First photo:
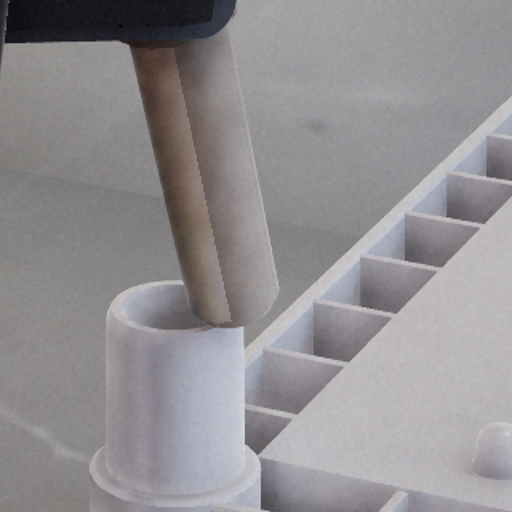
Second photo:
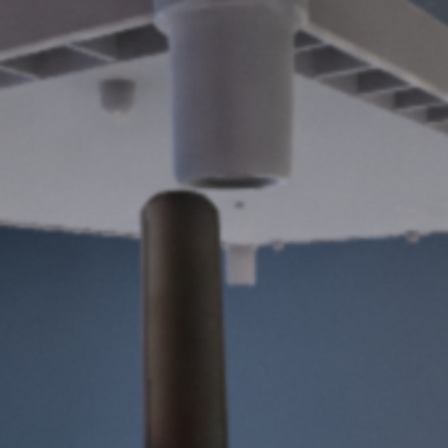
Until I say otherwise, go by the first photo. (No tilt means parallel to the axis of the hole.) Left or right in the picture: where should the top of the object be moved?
Right

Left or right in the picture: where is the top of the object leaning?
Left

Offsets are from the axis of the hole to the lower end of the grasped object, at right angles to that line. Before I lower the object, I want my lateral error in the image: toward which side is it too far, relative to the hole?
The right.

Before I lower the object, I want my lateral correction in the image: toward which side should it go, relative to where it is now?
The left.

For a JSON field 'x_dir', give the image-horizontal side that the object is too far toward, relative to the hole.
right

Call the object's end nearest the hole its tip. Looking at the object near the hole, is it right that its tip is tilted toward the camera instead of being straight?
No

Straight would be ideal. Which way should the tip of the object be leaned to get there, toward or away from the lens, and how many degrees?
Toward the lens, 7°

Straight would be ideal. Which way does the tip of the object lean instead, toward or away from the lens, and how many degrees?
Away from the lens, 7°

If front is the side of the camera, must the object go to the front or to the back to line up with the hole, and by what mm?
To the back, 5.7 mm.
